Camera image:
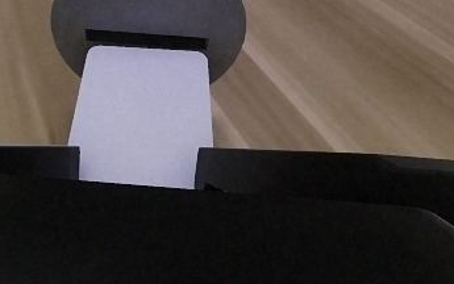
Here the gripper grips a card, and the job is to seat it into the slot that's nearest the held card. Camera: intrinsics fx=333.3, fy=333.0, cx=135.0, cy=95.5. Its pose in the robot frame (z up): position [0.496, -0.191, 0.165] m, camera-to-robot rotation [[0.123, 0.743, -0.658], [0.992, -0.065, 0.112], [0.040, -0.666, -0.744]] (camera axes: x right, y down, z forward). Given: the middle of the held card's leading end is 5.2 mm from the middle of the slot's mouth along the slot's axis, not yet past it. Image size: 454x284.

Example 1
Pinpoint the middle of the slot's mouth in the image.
[146, 39]

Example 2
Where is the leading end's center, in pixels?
[147, 51]

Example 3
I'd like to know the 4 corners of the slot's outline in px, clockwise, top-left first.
[85, 28], [209, 38], [206, 49], [86, 40]

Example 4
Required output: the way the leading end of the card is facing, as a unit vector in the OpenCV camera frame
[0.08, -0.81, 0.58]

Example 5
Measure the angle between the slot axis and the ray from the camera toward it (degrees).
38

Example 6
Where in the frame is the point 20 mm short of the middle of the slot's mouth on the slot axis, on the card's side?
[144, 70]

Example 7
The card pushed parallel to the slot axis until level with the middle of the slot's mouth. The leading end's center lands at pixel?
[148, 43]

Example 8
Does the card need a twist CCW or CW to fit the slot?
It needs a 2° twist CW.

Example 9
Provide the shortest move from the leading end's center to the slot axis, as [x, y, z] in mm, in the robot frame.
[-0.2, -0.8, 2.2]

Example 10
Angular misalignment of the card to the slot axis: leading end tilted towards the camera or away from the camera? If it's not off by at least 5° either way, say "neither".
Towards

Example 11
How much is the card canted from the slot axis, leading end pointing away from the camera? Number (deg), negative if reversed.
-7

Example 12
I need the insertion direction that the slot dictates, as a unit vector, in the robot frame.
[-0.98, 0.19, 0.00]

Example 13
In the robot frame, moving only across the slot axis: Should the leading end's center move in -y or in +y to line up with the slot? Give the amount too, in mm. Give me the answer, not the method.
1 mm -y

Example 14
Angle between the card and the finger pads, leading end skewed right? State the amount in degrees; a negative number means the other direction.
0
